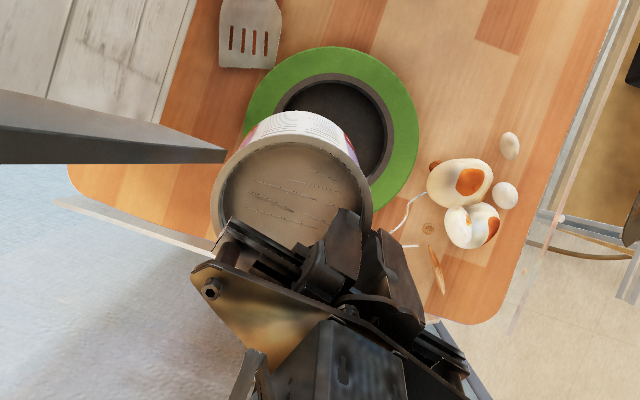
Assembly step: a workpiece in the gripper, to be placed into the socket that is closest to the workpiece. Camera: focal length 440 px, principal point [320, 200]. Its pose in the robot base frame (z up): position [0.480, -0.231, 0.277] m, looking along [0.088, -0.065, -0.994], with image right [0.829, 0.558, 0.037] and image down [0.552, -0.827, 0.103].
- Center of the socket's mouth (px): [331, 137]
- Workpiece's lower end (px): [297, 172]
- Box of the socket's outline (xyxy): [275, 79, 387, 193]
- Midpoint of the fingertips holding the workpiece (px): [349, 240]
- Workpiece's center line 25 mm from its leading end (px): [295, 188]
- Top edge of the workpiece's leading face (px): [296, 110]
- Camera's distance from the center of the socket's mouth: 26.0 cm
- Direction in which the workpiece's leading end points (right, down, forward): [-0.01, -0.37, 0.93]

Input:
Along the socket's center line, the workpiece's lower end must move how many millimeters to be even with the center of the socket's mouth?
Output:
Can't tell exactly when looking along the axis: about 16 to 43 mm. A look from the side would help.
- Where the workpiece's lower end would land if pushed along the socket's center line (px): [298, 169]

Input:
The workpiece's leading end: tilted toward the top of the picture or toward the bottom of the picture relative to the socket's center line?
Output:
Up

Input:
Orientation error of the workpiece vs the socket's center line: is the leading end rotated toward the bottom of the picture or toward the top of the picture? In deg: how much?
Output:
16° up

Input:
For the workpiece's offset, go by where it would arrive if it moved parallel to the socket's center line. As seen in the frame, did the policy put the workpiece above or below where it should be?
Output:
Below

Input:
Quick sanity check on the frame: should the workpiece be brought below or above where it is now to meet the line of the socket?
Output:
Above

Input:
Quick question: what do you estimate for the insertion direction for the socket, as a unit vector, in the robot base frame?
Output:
[0.00, 0.00, -1.00]

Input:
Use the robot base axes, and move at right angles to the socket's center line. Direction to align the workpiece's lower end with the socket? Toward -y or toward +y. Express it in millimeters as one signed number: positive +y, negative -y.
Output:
26.8

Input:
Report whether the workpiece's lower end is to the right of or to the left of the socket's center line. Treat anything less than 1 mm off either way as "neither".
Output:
Left

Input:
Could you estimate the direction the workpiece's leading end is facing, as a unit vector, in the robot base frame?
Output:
[-0.13, 0.24, -0.96]
